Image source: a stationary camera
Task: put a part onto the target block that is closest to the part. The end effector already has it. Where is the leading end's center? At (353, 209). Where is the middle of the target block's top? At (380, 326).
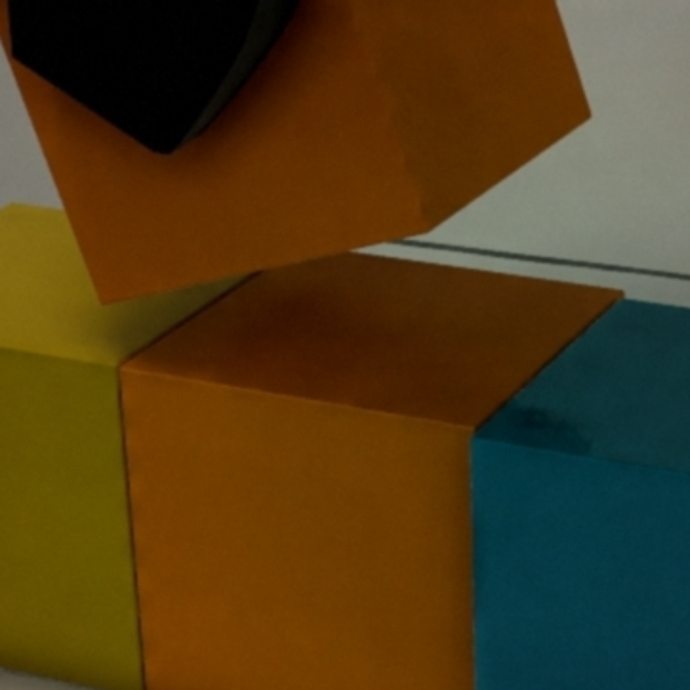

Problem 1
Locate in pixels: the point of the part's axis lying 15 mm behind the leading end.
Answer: (305, 73)
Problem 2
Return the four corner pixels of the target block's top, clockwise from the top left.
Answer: (115, 367), (301, 242), (628, 288), (476, 428)
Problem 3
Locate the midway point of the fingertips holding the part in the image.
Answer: (227, 12)
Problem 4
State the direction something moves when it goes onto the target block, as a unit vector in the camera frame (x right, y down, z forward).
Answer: [0.02, 0.91, 0.40]
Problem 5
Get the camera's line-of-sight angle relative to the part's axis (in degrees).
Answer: 80.9°
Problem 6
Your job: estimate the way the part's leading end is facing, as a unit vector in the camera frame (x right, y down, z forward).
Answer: [0.31, 0.92, 0.25]
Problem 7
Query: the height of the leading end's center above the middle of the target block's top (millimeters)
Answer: 12.8 mm
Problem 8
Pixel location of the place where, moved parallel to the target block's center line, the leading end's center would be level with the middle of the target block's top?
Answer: (357, 324)
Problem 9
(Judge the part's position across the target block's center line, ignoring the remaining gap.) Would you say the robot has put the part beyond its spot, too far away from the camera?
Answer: Yes
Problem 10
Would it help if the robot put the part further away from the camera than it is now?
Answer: No
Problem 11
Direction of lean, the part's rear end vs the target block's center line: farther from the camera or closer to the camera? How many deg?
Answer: Farther, 9.2°
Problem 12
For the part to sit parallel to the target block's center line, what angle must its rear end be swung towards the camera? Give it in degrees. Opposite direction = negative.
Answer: 9.2
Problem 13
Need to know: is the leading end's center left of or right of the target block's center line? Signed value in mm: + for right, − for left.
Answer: -2.4
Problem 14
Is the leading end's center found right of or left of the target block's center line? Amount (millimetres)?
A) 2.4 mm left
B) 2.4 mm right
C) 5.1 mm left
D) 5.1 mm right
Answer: A
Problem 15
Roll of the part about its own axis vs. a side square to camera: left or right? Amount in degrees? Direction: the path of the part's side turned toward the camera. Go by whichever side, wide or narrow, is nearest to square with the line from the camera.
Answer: Left, 32.8°
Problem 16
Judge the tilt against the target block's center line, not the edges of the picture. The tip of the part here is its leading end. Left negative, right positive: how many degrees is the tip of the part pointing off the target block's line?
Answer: 16.8°
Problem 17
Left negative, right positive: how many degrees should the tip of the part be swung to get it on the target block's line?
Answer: -16.8°
